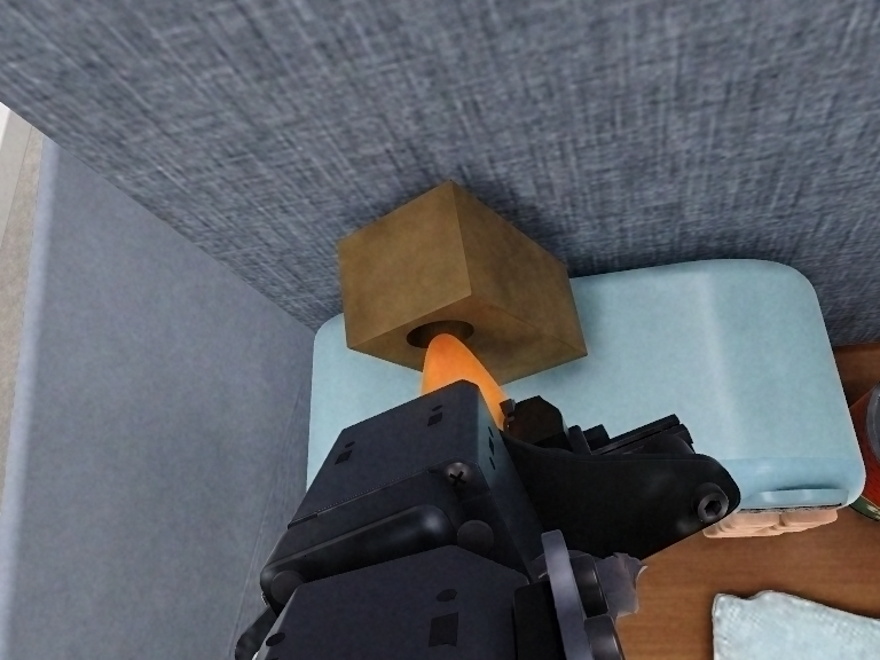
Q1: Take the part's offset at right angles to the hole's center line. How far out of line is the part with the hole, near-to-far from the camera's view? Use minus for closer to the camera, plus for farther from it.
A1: -8.4 mm

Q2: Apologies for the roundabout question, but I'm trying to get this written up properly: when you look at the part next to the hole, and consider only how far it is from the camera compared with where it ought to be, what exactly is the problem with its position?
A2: It's too close to the camera

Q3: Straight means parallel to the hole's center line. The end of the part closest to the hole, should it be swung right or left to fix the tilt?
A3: It should be swung right.
